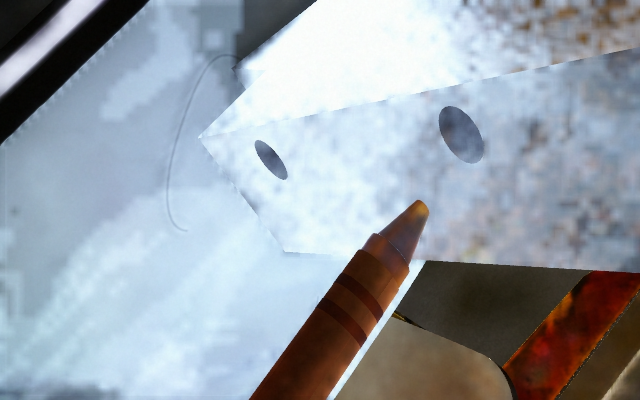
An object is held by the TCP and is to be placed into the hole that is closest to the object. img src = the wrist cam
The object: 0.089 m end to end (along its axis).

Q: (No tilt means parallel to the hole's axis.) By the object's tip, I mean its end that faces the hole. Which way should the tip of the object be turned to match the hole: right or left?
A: Left
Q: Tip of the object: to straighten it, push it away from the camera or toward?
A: Away
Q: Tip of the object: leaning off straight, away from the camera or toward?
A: Toward
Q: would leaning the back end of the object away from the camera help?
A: no
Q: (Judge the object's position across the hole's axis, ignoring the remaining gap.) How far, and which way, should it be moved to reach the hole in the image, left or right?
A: 0.6 mm left
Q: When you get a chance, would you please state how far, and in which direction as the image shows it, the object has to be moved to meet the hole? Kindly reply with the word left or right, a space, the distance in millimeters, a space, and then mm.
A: left 0.6 mm
